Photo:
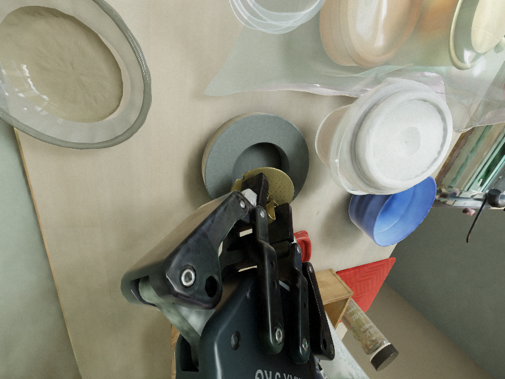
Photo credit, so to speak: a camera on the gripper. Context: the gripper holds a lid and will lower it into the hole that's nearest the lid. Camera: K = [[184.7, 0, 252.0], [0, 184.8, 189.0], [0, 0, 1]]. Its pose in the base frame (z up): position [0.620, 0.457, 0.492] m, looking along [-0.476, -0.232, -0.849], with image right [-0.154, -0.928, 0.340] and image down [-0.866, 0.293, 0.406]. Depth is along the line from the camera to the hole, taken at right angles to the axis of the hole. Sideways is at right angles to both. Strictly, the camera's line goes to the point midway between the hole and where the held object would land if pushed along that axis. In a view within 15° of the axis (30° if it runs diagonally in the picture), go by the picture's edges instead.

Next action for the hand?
Swing the lid's rear end 14° right, pivoting on its leading end. Shift the lid 14.4 mm right and 5.5 mm towards the camera. Then push it straight in.
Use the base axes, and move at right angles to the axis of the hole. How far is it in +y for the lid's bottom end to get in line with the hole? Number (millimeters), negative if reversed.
-9.4
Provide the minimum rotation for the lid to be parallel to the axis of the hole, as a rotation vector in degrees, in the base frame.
[13, 6, 0]
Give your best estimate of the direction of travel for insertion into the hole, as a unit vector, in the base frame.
[0.00, 0.00, -1.00]
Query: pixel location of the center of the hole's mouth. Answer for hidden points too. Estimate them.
(261, 173)
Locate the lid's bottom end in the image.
(261, 195)
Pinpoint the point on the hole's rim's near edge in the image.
(241, 152)
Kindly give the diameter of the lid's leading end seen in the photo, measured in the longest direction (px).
65
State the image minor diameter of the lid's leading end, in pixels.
52
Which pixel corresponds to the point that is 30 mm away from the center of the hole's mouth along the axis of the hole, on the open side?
(275, 186)
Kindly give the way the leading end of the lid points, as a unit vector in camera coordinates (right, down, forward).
[-0.14, -0.55, 0.82]
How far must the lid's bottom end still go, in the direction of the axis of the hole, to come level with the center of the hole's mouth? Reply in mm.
17.7 mm
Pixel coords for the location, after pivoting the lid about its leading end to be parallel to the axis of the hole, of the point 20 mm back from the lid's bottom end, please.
(271, 206)
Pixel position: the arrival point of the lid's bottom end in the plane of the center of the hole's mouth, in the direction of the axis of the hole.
(254, 187)
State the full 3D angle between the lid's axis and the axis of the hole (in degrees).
14
